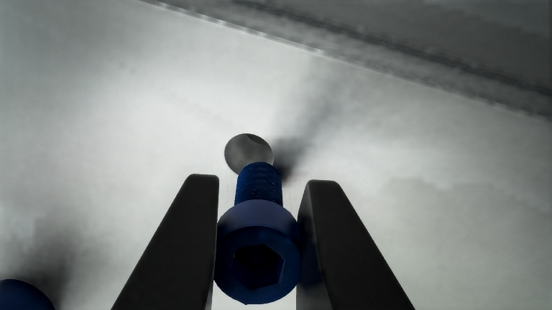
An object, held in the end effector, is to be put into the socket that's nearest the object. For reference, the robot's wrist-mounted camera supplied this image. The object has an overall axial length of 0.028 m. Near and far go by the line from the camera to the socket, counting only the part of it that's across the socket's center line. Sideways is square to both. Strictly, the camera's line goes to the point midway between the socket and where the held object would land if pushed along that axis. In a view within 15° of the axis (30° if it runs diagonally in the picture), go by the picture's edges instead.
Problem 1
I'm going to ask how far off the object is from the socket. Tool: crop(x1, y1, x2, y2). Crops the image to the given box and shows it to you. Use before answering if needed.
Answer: crop(140, 80, 350, 290)
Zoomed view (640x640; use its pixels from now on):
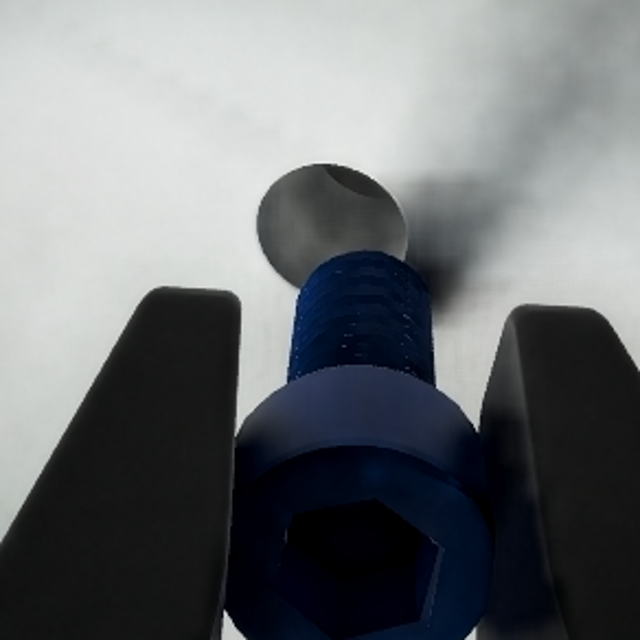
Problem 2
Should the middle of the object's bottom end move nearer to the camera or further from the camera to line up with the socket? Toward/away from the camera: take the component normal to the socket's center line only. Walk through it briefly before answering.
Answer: Leading end at [364, 308], socket at [331, 234]
Gap along the axis ≈ 1.2 mm
Pushed straight in, it lands at [367, 298]
Its miss has a component of 44.5 px further from the camera
Scale that way ≈ 14.13 px/mm
Offset = 44.5 / 14.13 = 3.1 mm
Answer: Nearer
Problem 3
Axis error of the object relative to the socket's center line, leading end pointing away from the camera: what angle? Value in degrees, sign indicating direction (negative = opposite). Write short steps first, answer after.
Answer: Leading end at [364, 308]
20 mm back along its center line: [358, 475]
If it were straight, that would be at [281, 511]
The difference has a component of 57.2 px nearer to the camera
At about 16.02 px/mm, that's 57.2 / 16.02 = 3.6 mm
Its back end leans asin(3.6 / 20) = 10° that way, so its leading end points further from the camera
Answer: +10
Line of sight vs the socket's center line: 31 deg
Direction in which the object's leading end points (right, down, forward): [-0.02, -0.36, 0.93]
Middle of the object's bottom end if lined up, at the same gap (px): [326, 243]
